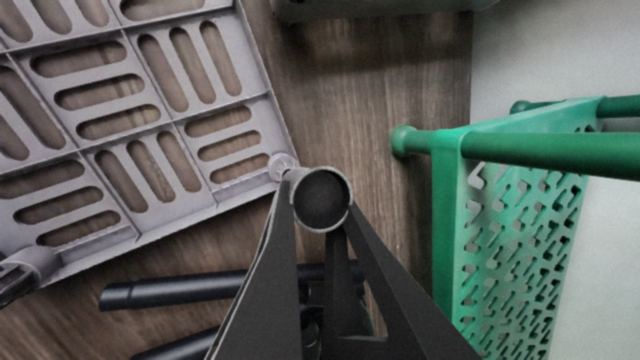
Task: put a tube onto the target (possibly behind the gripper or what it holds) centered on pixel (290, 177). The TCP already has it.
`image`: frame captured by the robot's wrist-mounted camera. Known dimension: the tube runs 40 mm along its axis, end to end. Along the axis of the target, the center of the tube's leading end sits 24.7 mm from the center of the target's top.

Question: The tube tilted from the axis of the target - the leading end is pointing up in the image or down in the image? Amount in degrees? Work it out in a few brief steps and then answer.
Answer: Leading end at (298, 186)
30 mm back along its center line: (315, 195)
If it were straight, that would be at (313, 203)
The difference has a component of 7.4 px up in the image
At about 2.1 px/mm, that's 7.4 / 2.1 = 3.5 mm
Its back end leans asin(3.5 / 30) = 7° that way, so its leading end points down in the image
=> Down, 7 deg
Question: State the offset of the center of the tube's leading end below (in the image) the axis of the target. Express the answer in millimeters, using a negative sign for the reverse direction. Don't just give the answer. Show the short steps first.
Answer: Leading end at (298, 186), target at (290, 177)
Gap along the axis ≈ 24.7 mm
Pushed straight on, it lands at (290, 177)
Its miss has a component of 0.1 px down in the image
Scale that way ≈ 1.41 px/mm
Offset = 0.1 / 1.41 = 0.1 mm
=> 0.1
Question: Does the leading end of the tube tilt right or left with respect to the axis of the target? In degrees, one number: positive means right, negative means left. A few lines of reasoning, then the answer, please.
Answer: Leading end at (298, 186)
30 mm back along its center line: (315, 195)
If it were straight, that would be at (313, 203)
The difference has a component of 1.7 px right
At about 2.13 px/mm, that's 1.7 / 2.13 = 0.8 mm
Its back end leans asin(0.8 / 30) = 2° that way, so its leading end points left
=> -2
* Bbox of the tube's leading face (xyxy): [279, 167, 317, 205]
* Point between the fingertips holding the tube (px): (310, 190)
